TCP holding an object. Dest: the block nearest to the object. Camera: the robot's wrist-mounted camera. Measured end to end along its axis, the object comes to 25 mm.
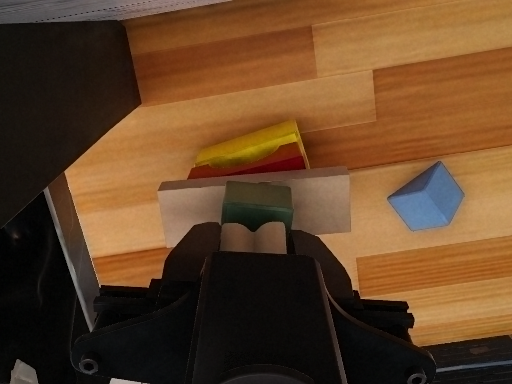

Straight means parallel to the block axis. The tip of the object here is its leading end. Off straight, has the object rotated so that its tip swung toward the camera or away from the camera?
Toward the camera
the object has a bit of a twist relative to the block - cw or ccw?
ccw
